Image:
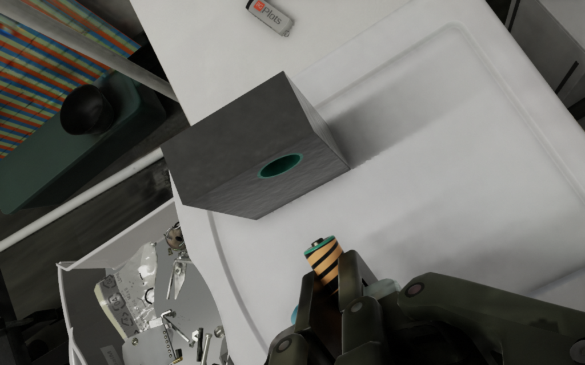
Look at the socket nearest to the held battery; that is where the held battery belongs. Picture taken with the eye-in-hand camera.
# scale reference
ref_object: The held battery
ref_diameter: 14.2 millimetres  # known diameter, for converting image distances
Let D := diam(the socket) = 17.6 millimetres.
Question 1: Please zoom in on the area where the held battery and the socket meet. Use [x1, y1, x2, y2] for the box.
[220, 110, 420, 310]
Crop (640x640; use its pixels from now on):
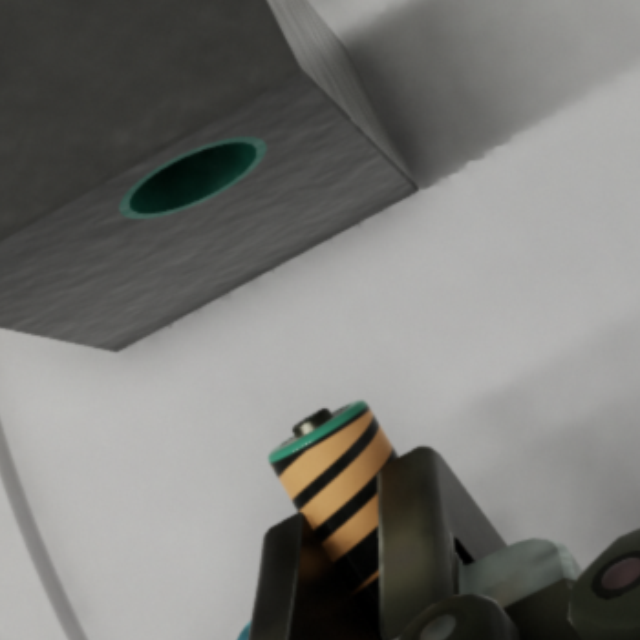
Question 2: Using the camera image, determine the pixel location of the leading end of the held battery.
(308, 417)
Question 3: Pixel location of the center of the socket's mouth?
(193, 179)
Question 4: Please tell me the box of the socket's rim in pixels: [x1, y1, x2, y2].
[129, 142, 256, 213]
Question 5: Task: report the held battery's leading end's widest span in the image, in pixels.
108
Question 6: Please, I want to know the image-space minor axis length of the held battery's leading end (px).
7
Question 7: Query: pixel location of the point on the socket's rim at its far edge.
(202, 198)
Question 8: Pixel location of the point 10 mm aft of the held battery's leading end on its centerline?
(350, 487)
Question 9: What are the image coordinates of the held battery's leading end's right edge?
(355, 389)
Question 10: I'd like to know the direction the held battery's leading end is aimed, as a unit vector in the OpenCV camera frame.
[-0.51, -0.86, 0.08]
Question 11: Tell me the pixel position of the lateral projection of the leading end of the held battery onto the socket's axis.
(303, 413)
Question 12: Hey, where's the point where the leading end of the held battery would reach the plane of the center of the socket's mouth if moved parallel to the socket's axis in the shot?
(201, 188)
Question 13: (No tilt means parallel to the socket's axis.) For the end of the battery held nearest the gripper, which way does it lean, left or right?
right
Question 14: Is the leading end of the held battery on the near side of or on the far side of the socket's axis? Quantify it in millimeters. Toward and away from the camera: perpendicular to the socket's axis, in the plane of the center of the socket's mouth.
4.7 mm to the far side
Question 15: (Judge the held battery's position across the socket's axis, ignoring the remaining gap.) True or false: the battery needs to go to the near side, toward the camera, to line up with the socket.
True
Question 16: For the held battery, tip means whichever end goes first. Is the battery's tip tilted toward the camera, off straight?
Yes.
